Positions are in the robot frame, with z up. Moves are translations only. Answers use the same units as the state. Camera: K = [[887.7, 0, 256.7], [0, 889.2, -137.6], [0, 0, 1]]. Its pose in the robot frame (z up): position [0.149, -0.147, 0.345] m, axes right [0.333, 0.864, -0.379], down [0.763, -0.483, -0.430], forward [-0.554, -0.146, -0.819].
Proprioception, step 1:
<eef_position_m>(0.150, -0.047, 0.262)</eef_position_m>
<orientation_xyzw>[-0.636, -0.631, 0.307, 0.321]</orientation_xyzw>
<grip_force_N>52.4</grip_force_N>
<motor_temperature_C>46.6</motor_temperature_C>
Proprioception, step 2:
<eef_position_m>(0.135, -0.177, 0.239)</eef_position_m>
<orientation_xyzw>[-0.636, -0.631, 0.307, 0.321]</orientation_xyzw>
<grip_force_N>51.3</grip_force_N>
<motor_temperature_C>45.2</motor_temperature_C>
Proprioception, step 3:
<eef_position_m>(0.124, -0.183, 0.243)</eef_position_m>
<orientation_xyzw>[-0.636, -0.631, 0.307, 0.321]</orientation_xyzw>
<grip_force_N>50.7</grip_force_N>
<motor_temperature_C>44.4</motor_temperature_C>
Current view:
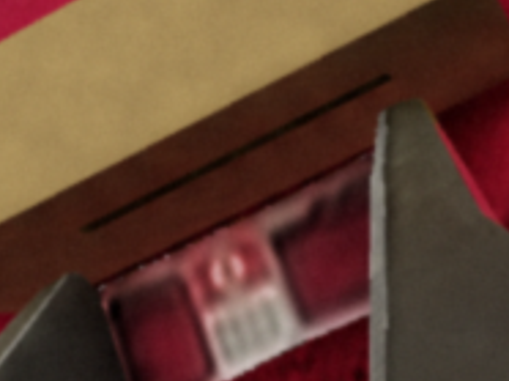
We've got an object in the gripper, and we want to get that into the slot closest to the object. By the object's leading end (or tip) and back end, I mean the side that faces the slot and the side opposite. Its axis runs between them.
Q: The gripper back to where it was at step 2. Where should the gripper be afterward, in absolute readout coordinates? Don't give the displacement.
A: (0.135, -0.177, 0.239)
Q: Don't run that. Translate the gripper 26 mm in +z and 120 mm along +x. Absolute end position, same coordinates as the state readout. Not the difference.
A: (0.244, -0.183, 0.269)
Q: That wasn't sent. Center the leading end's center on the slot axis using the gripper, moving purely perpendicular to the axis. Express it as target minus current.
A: (0.000, 0.000, 0.000)
